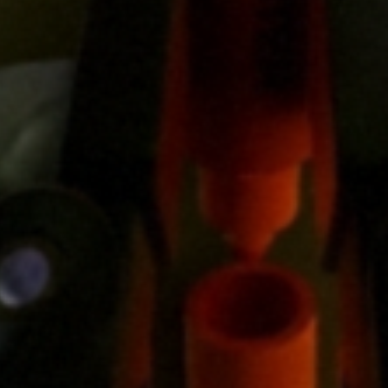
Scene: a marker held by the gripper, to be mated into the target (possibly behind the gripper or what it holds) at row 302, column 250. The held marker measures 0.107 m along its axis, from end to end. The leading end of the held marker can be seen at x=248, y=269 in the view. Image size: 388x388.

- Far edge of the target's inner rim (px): x=249, y=270
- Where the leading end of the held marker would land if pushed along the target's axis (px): x=249, y=301
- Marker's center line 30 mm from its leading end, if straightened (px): x=243, y=26
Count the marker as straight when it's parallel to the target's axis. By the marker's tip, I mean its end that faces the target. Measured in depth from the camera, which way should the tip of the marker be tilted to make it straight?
Toward the camera
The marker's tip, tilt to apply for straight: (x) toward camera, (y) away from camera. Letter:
x
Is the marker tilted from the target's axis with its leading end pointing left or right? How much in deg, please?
Left, 1°
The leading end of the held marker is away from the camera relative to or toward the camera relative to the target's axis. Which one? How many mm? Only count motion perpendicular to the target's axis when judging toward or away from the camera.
Away, 0.4 mm
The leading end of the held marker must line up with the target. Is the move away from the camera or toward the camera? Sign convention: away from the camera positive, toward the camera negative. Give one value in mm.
-0.4
